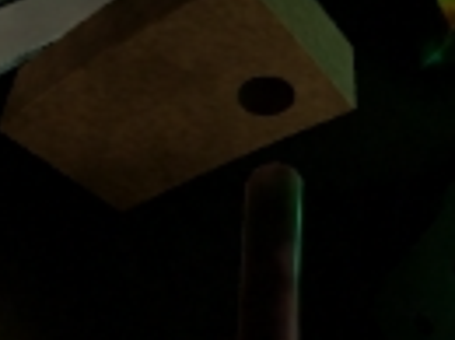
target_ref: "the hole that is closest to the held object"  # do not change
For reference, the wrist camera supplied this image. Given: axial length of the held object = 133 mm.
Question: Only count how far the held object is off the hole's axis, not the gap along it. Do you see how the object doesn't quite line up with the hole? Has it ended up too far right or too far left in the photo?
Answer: It's ended up too far right.

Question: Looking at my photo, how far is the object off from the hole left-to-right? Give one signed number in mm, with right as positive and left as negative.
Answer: +2 mm

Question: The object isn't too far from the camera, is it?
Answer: No, it isn't.

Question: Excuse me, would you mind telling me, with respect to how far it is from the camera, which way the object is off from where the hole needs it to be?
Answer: Too near the camera

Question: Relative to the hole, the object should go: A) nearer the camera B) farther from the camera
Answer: B

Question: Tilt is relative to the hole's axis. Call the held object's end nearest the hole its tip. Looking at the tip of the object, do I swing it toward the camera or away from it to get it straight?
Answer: Away
